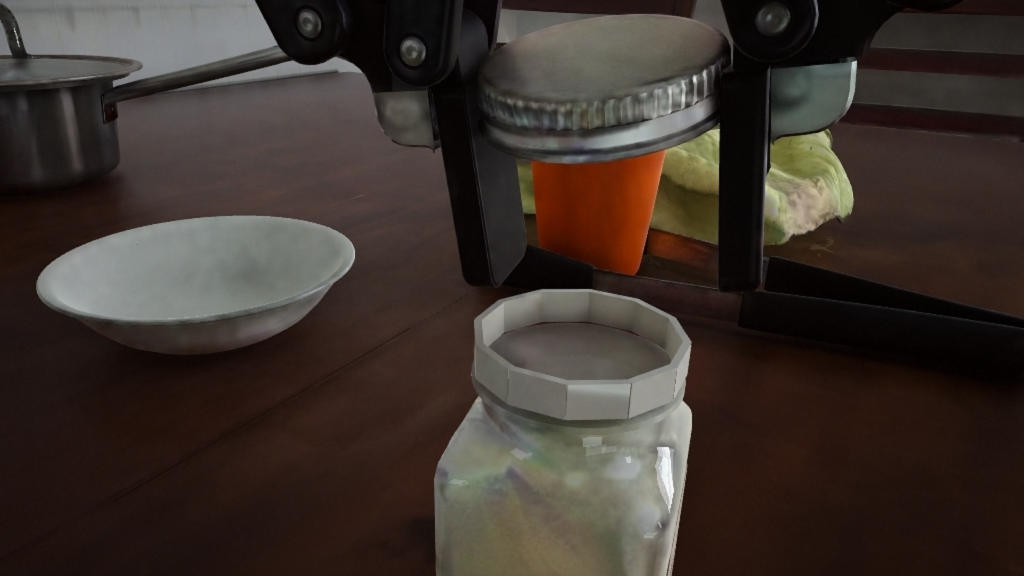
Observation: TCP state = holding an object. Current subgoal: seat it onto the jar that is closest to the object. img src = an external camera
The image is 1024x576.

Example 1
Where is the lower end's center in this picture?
(603,108)
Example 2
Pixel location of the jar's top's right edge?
(689,338)
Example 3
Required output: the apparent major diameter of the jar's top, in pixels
217
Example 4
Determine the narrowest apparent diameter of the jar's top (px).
95
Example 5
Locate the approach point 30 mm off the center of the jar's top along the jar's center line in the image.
(591,163)
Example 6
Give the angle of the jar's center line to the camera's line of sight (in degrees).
64
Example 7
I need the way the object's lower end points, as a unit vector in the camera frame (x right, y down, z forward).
[0.15, 0.80, 0.57]
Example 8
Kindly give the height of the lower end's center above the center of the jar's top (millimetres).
36.5
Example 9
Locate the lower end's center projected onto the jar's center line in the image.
(593,122)
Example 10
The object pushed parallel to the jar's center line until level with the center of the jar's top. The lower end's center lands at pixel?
(590,297)
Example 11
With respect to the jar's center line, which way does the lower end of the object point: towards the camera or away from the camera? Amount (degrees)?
14° away
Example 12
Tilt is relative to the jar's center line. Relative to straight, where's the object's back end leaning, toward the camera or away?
It's leaning toward the camera.
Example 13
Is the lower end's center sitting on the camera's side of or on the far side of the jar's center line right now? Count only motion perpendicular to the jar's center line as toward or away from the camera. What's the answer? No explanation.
far side
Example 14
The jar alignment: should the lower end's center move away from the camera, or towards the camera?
towards
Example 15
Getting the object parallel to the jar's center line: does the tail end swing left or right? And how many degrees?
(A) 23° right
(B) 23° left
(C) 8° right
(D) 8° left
C
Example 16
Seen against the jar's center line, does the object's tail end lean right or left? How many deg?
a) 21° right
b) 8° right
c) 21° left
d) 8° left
d
